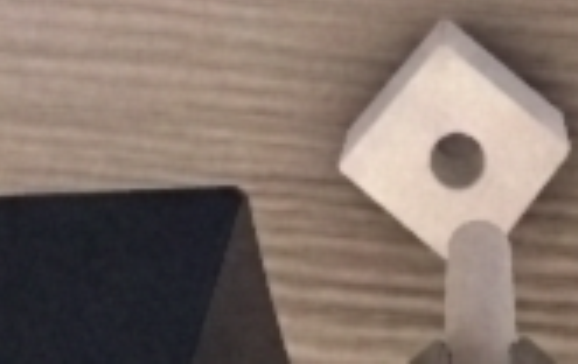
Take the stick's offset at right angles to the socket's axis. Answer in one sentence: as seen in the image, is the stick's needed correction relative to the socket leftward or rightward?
Its needed correction is leftward.
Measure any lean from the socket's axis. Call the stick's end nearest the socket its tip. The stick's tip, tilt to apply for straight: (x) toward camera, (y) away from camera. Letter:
y
